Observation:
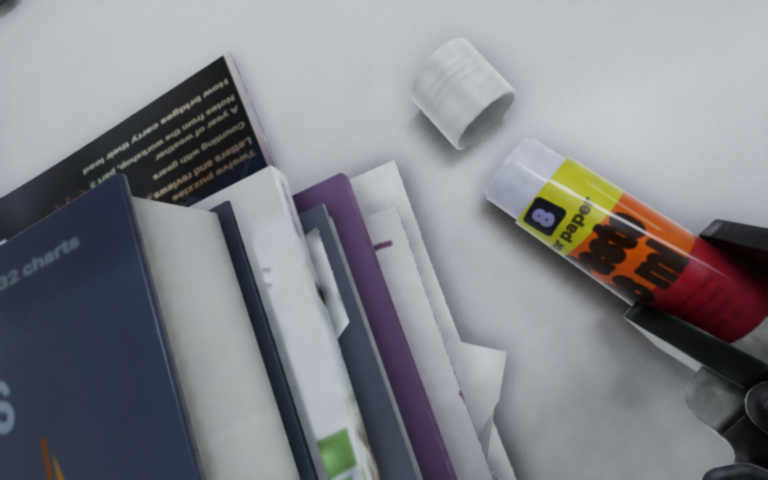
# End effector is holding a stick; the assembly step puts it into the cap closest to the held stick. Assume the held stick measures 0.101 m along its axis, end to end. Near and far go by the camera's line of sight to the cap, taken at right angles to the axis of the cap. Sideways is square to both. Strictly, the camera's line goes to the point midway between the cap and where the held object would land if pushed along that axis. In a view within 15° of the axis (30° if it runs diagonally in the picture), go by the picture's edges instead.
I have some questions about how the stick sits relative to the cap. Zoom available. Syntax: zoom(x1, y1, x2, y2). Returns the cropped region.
zoom(330, 0, 740, 410)
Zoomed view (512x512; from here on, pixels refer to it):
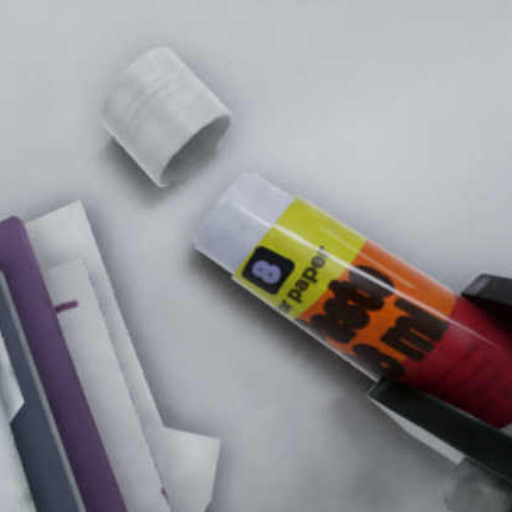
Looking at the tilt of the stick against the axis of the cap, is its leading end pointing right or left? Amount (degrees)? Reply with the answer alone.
left, 13°
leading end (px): [218, 208]
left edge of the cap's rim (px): [160, 184]
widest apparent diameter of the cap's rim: 97 px
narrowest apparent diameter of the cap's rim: 24 px
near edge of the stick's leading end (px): [213, 204]
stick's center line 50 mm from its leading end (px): [370, 309]
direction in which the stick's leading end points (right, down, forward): [-0.74, -0.62, 0.27]
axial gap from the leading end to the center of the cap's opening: 0.0180 m
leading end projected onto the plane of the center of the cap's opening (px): [180, 166]
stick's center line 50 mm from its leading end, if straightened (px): [336, 338]
